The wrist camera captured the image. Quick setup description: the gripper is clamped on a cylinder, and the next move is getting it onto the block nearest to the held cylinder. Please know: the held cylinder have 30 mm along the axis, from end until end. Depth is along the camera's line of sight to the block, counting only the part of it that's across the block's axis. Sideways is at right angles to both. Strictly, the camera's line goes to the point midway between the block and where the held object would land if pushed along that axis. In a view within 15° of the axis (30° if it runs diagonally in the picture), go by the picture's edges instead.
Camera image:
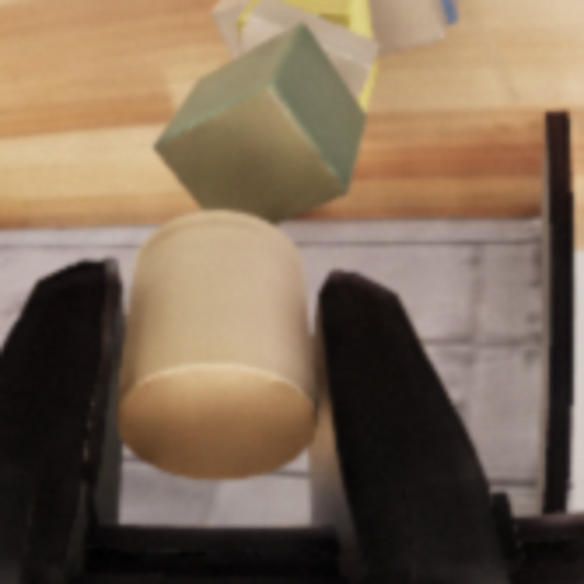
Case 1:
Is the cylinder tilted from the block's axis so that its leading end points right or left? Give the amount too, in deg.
Left, 15.1°

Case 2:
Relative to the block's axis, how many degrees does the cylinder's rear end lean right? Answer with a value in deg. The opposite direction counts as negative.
15.1

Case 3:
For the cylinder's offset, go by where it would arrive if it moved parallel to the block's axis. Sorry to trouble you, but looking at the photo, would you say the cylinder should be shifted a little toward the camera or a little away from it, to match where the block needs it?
away

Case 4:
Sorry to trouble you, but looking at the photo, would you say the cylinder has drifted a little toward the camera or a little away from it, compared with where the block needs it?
toward
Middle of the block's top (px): (247, 171)
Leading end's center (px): (219, 275)
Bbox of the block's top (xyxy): [148, 83, 349, 246]
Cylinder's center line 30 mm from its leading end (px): (216, 427)
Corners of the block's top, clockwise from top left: (148, 148), (271, 83), (349, 196), (227, 246)
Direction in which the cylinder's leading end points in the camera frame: [-0.03, -0.70, 0.71]
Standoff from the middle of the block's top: 31 mm
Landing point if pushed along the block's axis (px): (264, 171)
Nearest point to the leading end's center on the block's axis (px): (199, 274)
